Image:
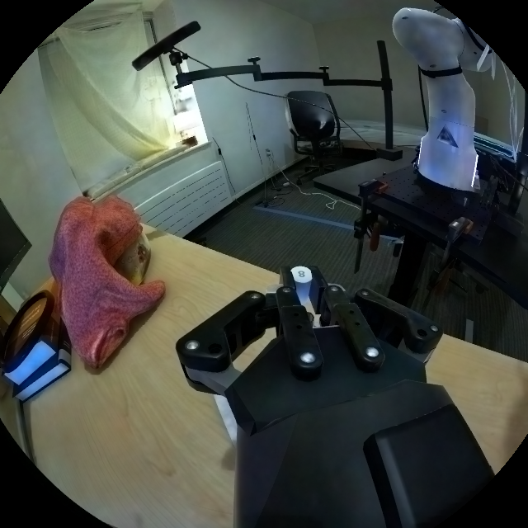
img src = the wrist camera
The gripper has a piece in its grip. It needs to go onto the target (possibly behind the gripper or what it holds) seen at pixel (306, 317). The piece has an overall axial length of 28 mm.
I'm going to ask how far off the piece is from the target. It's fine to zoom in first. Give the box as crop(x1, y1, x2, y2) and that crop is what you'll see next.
crop(240, 250, 340, 350)
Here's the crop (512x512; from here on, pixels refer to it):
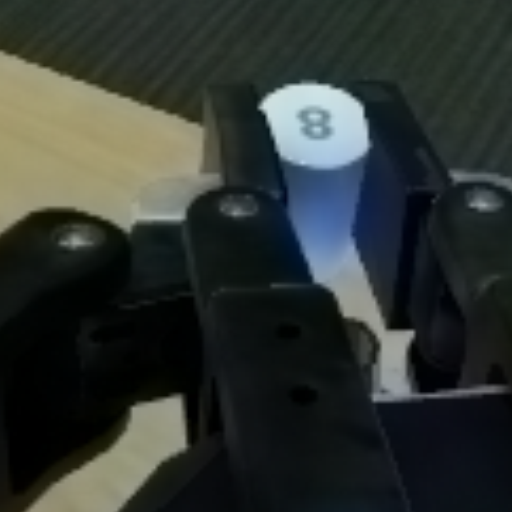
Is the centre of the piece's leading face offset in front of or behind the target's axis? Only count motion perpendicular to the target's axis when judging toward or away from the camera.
Behind
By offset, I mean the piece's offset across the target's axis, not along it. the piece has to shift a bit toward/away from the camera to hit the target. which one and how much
toward, 8 mm
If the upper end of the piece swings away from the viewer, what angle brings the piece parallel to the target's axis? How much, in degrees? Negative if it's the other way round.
2
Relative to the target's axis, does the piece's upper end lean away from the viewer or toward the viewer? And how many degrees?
Toward, 2°
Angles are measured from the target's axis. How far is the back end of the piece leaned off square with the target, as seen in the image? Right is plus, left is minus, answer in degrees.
12°
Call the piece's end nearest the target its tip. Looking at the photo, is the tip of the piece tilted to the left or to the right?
To the left.
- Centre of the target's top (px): (340, 347)
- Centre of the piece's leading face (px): (291, 243)
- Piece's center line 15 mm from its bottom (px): (304, 181)
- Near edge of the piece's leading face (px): (295, 289)
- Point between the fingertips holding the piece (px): (297, 136)
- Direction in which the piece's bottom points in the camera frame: [-0.01, 0.73, 0.69]
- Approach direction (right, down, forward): [0.19, 0.74, 0.64]
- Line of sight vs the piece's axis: 39°
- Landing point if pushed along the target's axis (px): (300, 314)
